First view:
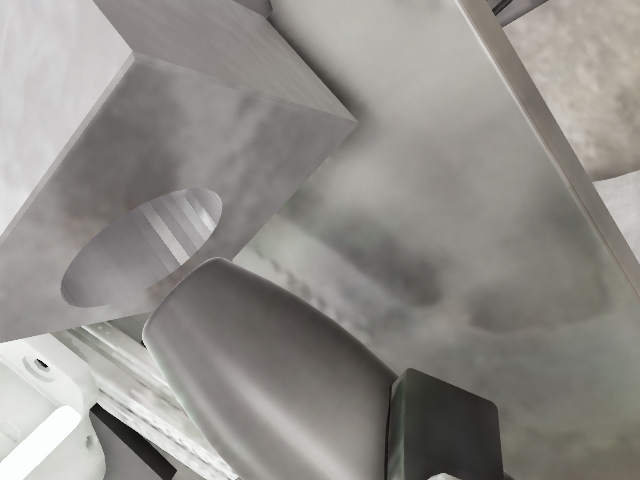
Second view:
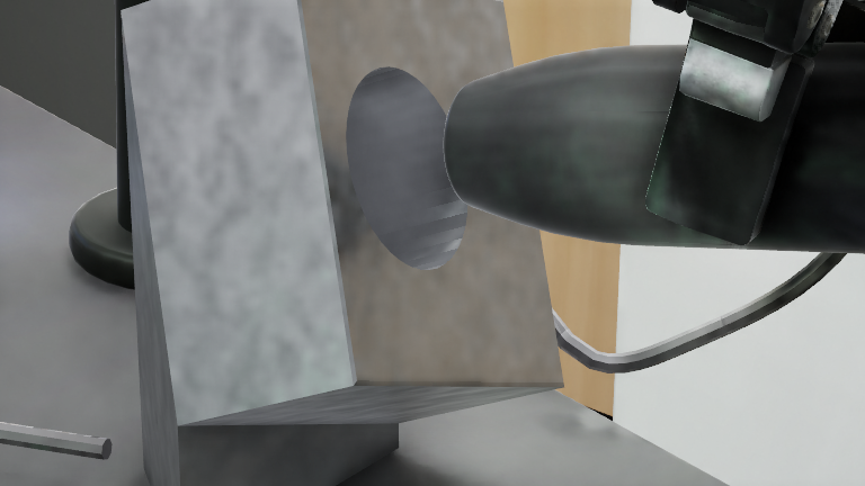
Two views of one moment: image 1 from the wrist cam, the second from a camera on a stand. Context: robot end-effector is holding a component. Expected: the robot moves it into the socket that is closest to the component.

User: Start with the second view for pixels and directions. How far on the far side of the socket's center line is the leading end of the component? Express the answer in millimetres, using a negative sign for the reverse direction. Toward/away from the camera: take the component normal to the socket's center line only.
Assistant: 1.8
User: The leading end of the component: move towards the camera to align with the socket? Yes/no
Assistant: yes
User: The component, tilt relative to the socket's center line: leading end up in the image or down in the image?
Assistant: up
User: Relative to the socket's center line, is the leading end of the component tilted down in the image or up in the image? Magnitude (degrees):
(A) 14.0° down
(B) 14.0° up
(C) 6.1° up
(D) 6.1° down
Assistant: B
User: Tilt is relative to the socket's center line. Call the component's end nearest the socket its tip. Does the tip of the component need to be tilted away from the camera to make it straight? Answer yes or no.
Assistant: yes
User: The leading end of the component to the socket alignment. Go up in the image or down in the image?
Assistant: down
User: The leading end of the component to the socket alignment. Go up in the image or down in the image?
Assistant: down
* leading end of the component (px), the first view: [179, 294]
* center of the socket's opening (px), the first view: [146, 250]
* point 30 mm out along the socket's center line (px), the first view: [219, 352]
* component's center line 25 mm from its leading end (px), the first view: [261, 370]
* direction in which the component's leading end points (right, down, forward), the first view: [-0.75, -0.66, 0.08]
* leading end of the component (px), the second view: [469, 144]
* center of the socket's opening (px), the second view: [408, 168]
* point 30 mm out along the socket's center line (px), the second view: [532, 133]
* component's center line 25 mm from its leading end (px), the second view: [581, 144]
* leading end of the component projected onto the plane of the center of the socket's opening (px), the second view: [411, 160]
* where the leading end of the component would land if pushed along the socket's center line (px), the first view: [145, 246]
